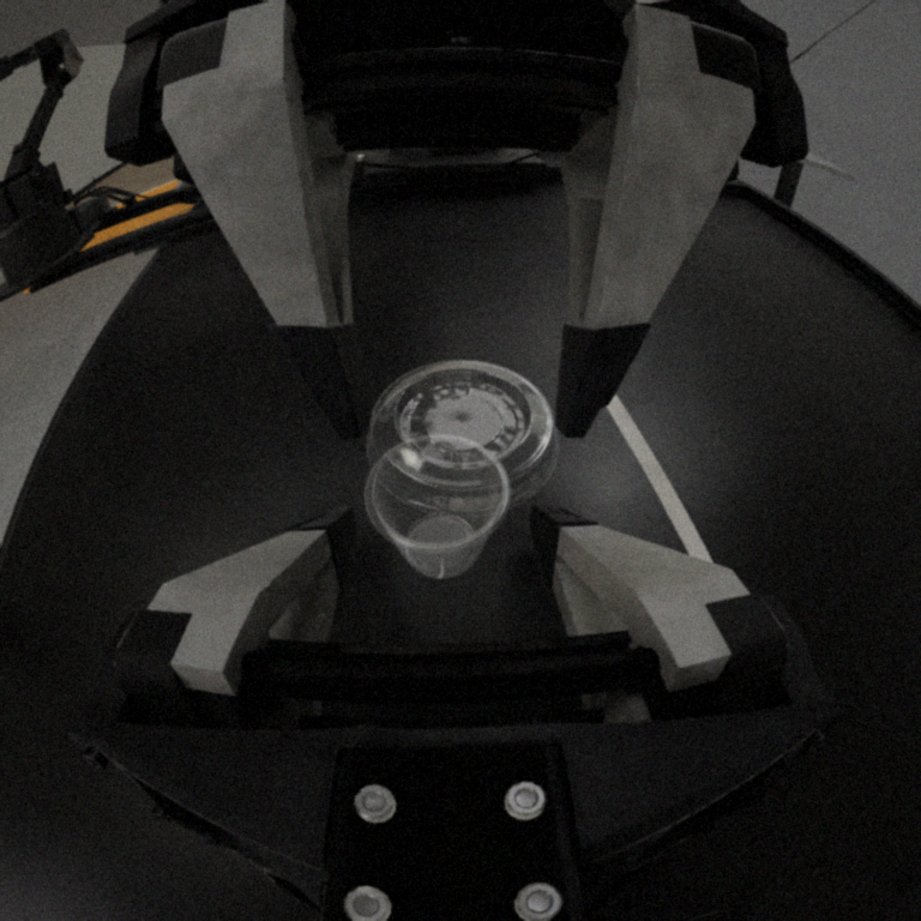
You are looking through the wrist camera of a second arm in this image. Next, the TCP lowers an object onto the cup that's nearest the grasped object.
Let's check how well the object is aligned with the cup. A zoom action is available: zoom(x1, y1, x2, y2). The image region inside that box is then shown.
zoom(330, 350, 640, 660)
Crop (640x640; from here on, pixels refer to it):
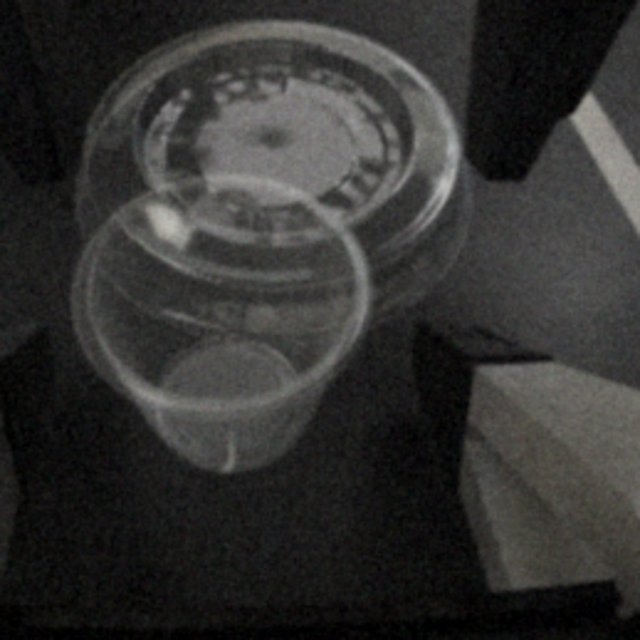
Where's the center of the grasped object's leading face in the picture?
(274, 176)
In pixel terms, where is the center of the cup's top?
(221, 282)
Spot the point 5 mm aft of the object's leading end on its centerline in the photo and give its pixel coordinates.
(274, 146)
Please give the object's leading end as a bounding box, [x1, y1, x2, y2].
[76, 48, 471, 346]
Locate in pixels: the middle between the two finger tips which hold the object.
(273, 158)
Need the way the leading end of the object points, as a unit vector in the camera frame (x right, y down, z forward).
[0.00, 0.65, 0.76]
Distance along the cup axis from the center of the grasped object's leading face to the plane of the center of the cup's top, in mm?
26.8 mm
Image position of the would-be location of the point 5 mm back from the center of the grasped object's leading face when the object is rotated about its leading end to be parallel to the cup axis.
(274, 146)
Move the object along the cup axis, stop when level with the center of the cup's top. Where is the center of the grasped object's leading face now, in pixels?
(275, 307)
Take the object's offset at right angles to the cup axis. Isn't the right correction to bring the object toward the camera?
No
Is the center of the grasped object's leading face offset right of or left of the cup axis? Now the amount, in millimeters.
Right, 7.5 mm
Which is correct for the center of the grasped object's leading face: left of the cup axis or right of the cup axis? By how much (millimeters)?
Right, 7.5 mm
